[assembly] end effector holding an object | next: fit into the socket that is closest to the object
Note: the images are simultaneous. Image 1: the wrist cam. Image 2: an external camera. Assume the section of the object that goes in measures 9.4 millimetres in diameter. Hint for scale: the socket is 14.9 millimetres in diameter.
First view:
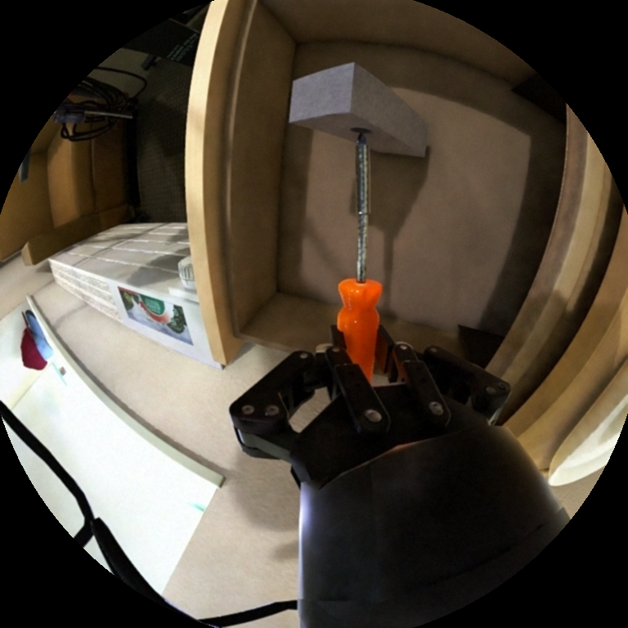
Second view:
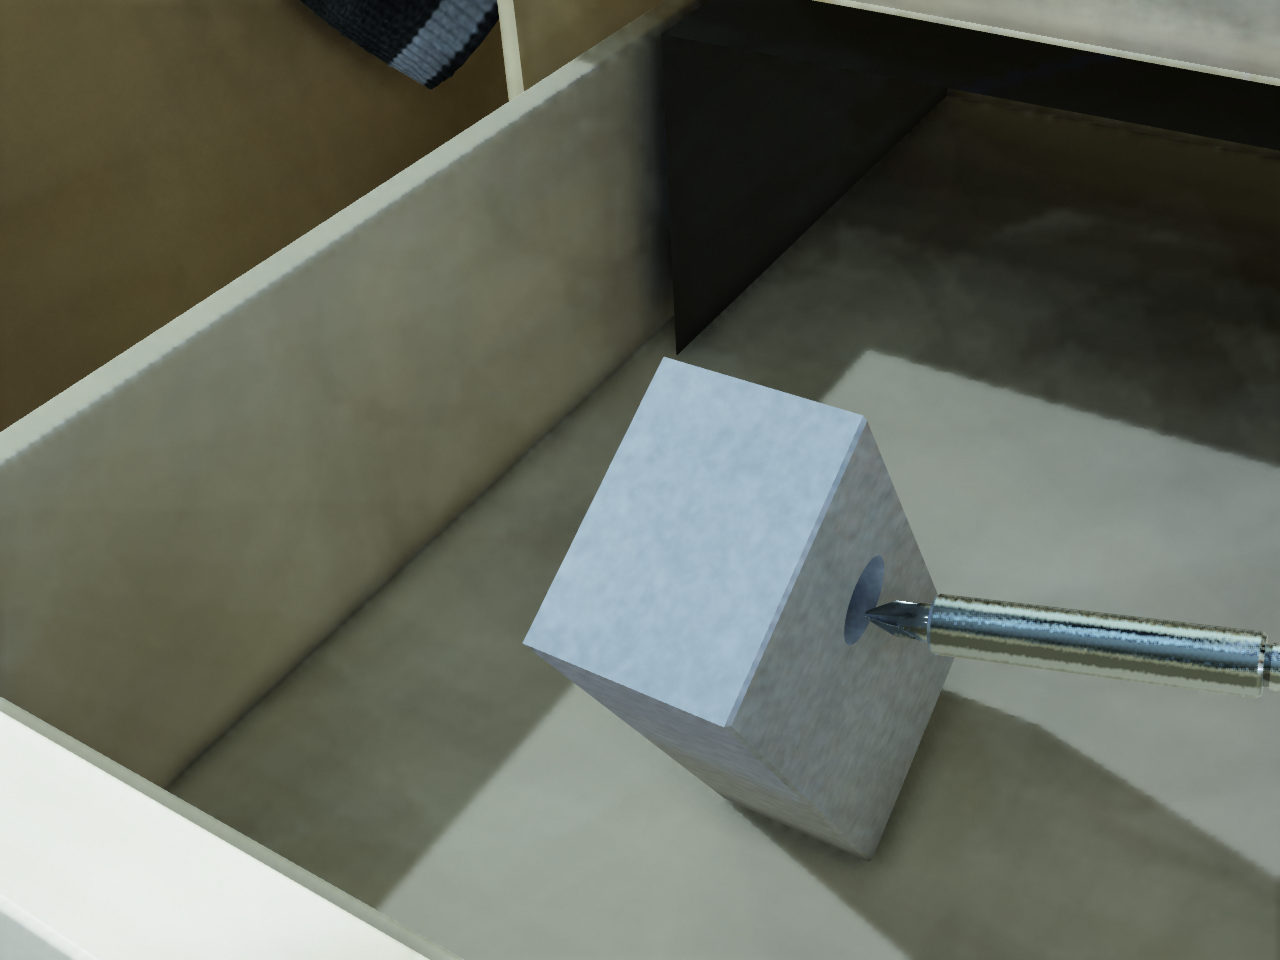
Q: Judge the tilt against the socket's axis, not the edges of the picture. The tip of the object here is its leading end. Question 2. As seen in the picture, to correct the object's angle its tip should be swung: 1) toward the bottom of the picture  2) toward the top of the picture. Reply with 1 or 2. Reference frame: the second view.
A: 2
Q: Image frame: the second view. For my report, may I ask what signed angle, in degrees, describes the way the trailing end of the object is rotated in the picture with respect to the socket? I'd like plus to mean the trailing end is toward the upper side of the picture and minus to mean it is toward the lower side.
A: +12.2°
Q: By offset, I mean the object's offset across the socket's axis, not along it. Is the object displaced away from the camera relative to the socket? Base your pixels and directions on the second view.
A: Yes
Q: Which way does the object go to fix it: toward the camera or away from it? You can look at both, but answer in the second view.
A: Toward the camera, 2.1 mm.
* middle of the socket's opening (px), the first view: (361, 130)
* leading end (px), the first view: (361, 132)
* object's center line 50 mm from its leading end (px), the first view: (363, 202)
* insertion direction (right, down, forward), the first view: [0.08, -0.84, -0.54]
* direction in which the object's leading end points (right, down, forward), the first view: [-0.01, -0.93, -0.37]
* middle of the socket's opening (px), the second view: (864, 600)
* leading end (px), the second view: (865, 614)
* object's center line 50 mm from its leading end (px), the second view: (1204, 657)
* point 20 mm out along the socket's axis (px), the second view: (987, 644)
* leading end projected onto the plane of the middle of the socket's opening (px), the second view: (863, 614)
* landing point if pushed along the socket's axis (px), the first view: (361, 131)
